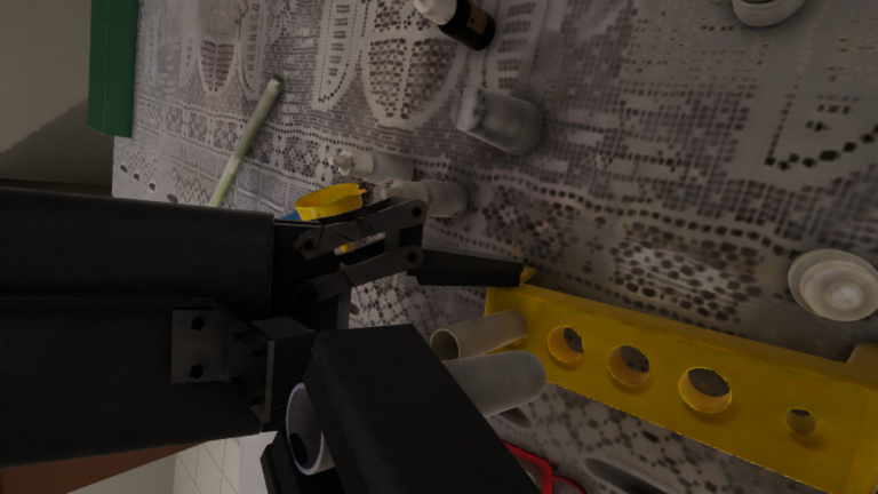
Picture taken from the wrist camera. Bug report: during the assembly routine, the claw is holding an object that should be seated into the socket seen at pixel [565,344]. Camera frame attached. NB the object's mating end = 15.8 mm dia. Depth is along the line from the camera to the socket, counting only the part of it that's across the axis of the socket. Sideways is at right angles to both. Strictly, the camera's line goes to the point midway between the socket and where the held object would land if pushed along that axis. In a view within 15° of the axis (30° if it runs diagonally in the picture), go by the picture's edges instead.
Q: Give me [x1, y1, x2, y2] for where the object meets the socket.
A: [450, 234, 710, 494]
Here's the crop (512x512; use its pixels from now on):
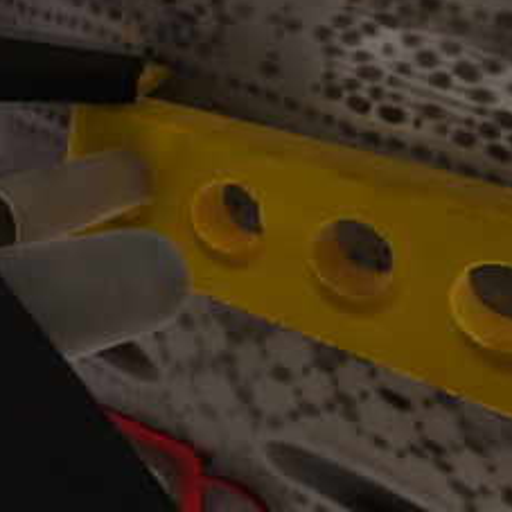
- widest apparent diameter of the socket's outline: 74 px
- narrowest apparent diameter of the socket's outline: 62 px
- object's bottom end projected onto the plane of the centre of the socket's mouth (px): (287, 201)
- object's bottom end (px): (159, 274)
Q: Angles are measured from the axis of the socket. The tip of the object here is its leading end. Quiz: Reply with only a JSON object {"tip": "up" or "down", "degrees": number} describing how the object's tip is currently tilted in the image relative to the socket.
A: {"tip": "down", "degrees": 9}
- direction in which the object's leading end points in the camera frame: [0.74, 0.07, 0.67]
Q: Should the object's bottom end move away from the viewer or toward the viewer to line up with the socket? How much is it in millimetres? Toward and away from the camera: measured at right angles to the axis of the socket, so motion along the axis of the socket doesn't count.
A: away, 14.7 mm
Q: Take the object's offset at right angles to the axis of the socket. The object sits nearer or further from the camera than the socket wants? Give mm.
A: Nearer, 14.7 mm.
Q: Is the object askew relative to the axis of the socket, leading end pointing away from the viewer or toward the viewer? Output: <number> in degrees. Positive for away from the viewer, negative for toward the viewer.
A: -4
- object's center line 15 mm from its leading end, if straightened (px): (112, 301)
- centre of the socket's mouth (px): (226, 216)
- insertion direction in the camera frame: [0.64, -0.03, 0.77]
